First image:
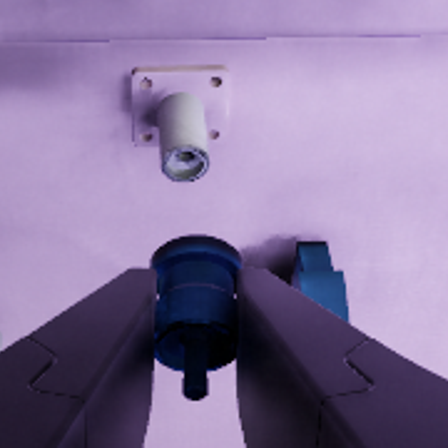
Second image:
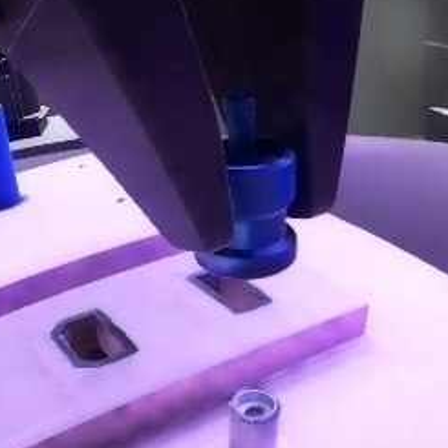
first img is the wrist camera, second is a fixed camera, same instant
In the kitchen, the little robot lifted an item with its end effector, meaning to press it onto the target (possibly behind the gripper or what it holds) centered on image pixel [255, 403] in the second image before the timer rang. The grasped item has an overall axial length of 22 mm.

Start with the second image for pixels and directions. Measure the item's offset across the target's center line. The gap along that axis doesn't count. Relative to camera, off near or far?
Far

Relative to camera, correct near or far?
Near

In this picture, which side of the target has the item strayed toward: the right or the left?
It has strayed toward the left.

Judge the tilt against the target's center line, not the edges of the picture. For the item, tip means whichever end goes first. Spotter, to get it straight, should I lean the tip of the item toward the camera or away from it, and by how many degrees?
Toward the camera, 5°
